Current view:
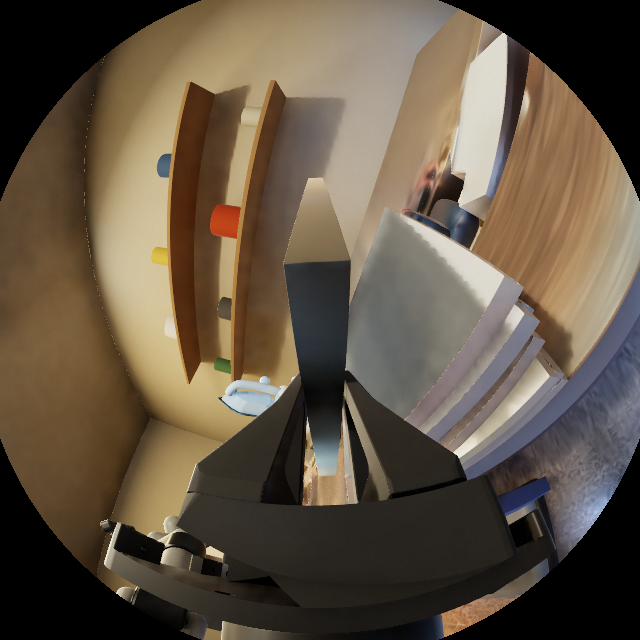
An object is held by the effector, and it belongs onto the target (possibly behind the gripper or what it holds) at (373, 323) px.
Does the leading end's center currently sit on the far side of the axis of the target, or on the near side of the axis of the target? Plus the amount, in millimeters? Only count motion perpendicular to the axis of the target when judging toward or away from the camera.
Can't tell exactly from this view: somewhere between 21.0 mm to the near side and 7.0 mm to the near side. A closer look or another angle would help.
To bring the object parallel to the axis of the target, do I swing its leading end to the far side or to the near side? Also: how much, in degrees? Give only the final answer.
7 degrees to the far side
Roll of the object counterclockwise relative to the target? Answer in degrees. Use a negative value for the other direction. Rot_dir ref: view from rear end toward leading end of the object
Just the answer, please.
-6
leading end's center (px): (330,313)
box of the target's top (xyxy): [337, 206, 504, 478]
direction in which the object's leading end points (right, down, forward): [1.00, -0.04, -0.01]
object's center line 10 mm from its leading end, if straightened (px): (320,310)
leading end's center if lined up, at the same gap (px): (328,312)
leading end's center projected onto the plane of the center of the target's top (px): (377,324)
